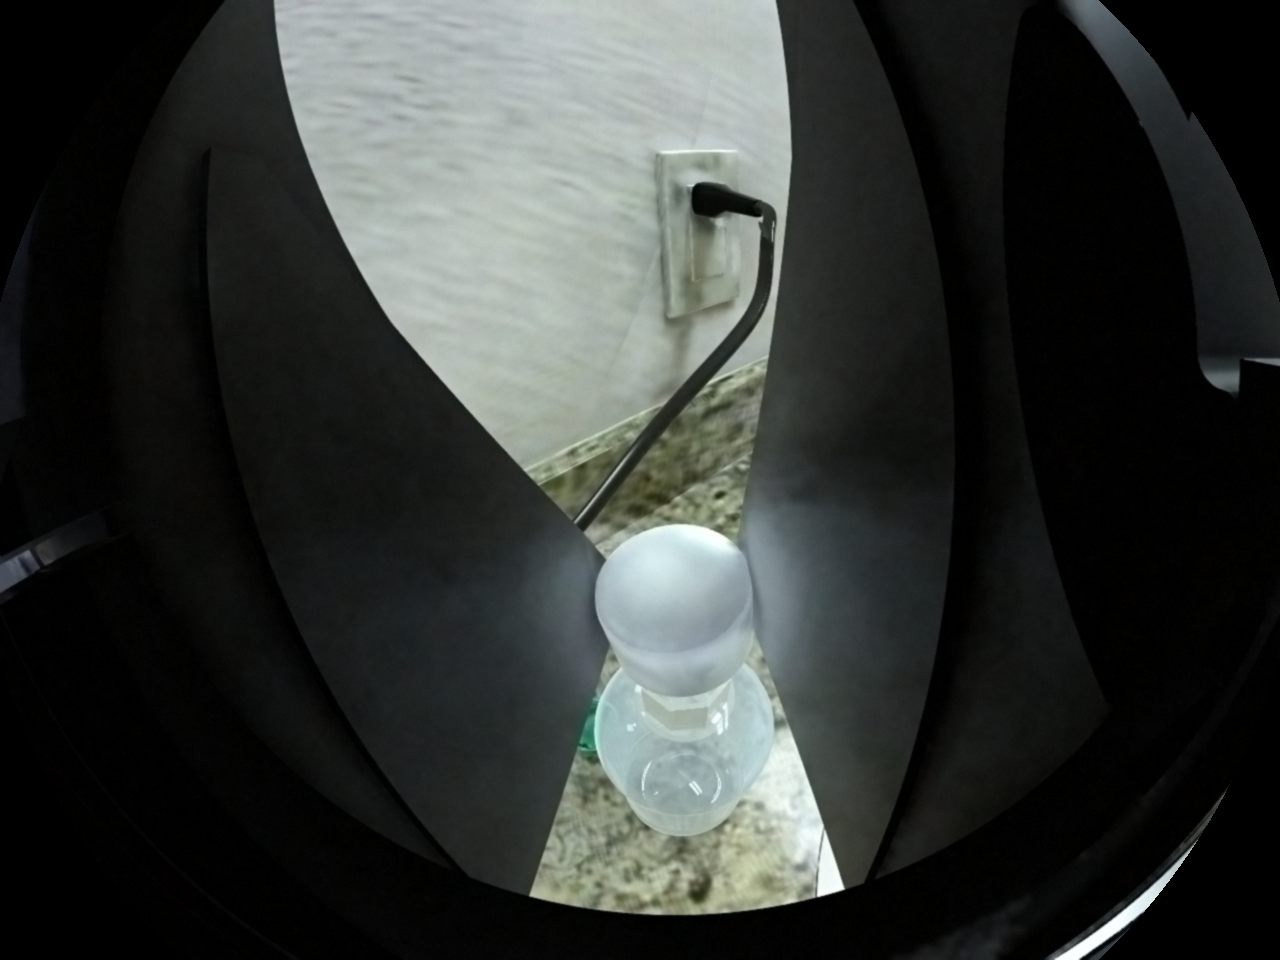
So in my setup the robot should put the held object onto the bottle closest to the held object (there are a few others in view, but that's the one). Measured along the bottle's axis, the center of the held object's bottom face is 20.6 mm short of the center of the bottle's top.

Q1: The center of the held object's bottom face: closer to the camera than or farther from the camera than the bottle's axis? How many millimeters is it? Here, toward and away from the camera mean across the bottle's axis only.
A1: closer, 1.6 mm

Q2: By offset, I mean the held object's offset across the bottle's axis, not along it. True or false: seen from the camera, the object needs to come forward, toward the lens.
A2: False

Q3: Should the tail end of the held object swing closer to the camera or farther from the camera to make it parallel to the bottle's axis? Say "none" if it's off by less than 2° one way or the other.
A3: none

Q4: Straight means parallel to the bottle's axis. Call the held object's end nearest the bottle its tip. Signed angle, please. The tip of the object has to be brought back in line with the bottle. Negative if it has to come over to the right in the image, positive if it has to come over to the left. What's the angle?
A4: 6°

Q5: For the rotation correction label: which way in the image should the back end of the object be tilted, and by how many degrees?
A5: Right, 6°

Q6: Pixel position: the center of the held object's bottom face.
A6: (683, 632)

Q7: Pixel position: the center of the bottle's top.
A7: (684, 668)

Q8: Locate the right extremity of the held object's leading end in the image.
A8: (753, 626)

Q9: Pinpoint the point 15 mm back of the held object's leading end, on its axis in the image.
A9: (673, 593)

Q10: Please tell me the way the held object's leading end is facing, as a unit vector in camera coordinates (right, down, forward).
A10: [0.19, 0.74, 0.65]

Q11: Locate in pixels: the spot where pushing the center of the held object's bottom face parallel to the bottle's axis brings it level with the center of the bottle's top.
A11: (683, 674)
